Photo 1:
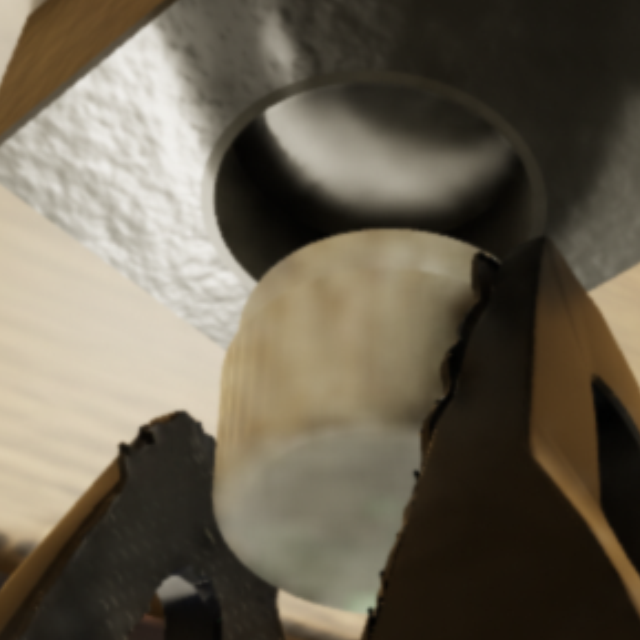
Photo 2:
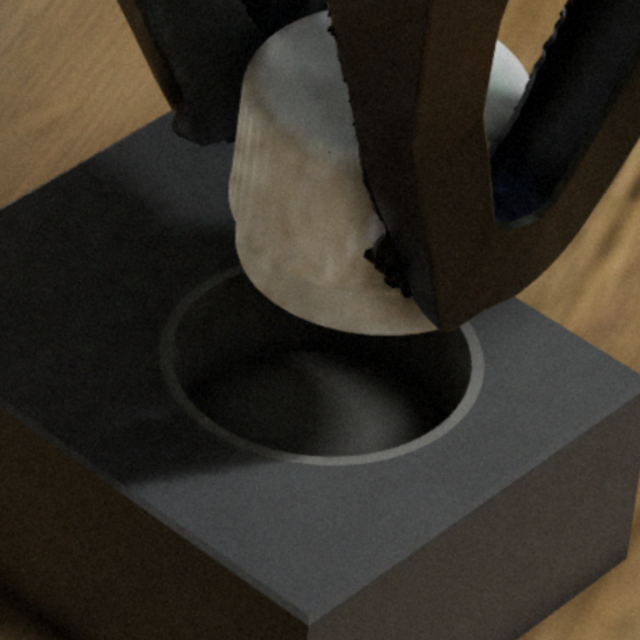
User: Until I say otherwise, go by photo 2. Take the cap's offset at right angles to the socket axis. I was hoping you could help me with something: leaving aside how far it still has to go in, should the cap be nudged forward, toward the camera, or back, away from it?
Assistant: forward
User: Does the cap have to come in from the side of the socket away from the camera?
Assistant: Yes
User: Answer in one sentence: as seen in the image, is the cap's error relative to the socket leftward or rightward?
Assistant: Its error is rightward.
